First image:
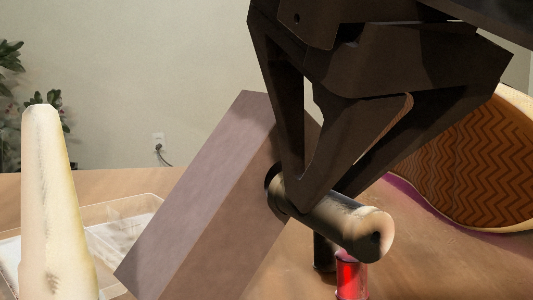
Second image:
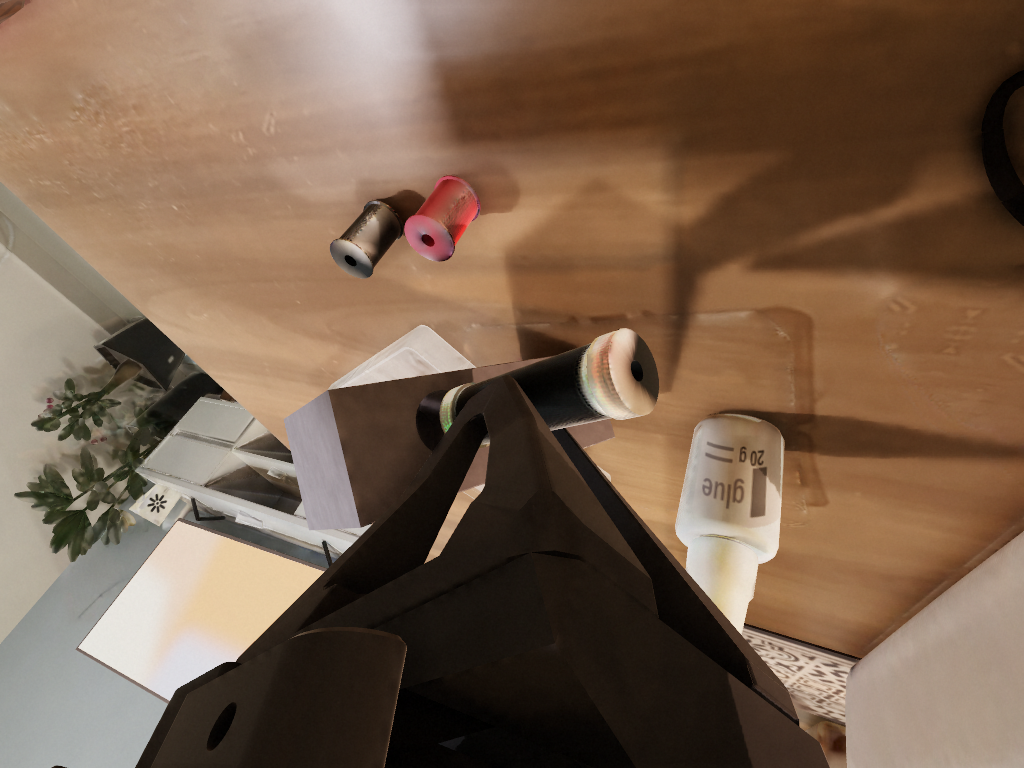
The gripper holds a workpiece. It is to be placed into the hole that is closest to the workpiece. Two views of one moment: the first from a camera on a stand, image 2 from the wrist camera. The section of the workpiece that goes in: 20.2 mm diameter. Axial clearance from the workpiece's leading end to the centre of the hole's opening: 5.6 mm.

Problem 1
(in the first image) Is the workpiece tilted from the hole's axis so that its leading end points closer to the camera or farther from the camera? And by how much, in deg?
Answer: Farther, 3°

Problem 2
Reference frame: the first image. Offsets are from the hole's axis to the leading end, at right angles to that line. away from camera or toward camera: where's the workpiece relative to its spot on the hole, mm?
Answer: toward camera, 1.3 mm
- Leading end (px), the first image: (285, 189)
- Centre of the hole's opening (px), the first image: (282, 181)
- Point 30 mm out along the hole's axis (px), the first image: (324, 196)
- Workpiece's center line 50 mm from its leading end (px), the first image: (354, 226)
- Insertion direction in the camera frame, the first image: [-0.57, -0.16, 0.80]
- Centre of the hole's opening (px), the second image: (446, 422)
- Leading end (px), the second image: (464, 418)
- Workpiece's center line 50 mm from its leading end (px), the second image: (593, 382)
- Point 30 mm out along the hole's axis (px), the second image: (504, 403)
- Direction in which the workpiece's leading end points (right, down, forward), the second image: [-0.70, 0.22, 0.68]
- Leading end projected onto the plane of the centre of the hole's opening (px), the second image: (455, 421)
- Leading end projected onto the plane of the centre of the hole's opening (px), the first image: (278, 187)
